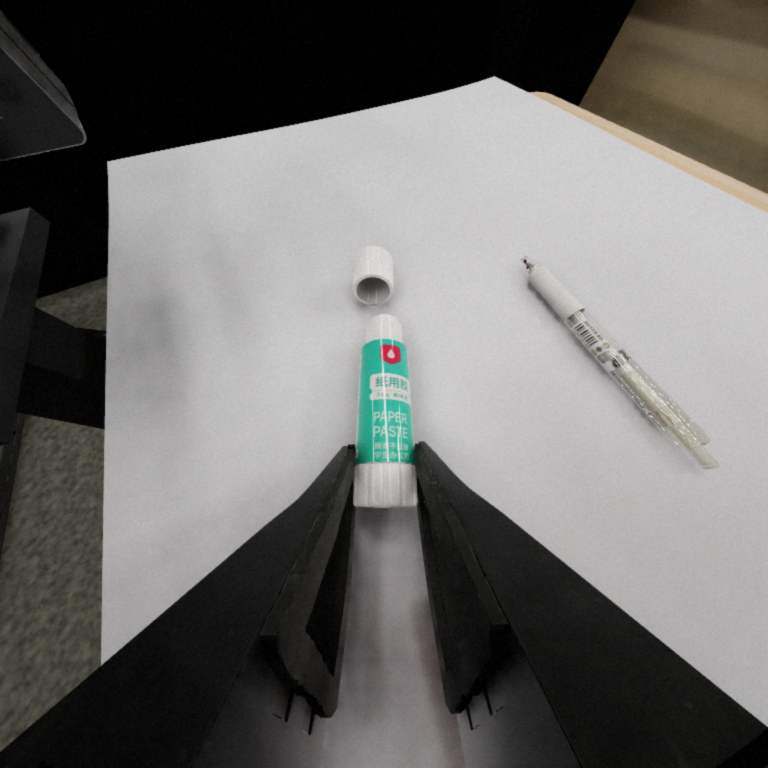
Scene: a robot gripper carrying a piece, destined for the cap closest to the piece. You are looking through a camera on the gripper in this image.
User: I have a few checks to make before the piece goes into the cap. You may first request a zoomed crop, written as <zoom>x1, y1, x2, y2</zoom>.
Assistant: <zoom>260, 220, 530, 490</zoom>
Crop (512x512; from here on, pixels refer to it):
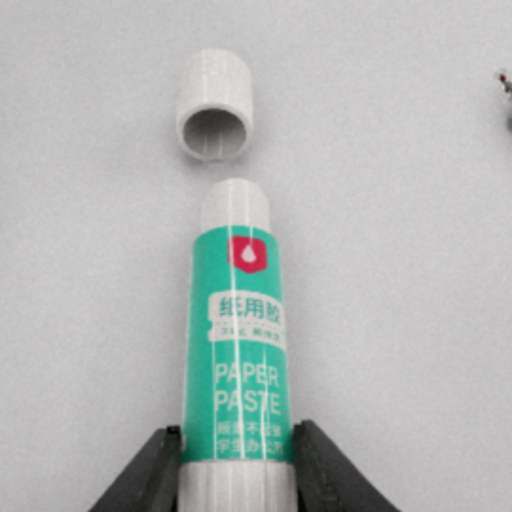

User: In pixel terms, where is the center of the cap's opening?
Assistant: (214, 135)

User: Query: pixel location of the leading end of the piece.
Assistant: (235, 199)

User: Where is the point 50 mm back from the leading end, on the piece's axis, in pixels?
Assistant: (236, 357)

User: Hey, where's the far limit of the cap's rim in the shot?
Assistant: (215, 158)

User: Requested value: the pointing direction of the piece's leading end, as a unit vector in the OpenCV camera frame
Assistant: [-0.01, -0.89, 0.45]

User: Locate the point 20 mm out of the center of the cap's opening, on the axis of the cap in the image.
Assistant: (213, 183)

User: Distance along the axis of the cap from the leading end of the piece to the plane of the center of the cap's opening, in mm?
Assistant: 28.0 mm

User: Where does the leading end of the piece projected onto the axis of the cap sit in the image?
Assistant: (213, 204)

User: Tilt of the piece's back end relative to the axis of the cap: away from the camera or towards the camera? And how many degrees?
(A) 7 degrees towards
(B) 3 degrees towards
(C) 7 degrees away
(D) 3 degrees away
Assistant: B

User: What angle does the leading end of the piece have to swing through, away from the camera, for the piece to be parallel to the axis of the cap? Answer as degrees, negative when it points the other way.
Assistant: -3

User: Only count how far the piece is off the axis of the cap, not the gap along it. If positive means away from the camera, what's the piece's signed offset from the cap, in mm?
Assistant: -2.4 mm

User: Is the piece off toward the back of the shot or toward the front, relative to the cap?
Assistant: Toward the front

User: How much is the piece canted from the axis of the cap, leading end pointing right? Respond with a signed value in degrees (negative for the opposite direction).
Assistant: 0
